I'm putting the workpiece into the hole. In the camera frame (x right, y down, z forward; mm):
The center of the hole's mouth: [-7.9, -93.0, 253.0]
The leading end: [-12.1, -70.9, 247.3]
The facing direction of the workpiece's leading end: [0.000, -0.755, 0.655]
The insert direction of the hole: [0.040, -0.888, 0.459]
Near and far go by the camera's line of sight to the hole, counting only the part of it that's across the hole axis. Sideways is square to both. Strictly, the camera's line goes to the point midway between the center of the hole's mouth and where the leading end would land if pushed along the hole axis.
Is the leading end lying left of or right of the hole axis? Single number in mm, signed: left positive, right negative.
2.8

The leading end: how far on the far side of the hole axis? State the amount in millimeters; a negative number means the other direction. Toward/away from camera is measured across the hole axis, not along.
5.5

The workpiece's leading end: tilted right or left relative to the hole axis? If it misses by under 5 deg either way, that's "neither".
neither

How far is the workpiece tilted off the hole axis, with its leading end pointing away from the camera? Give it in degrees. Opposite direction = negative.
13.8
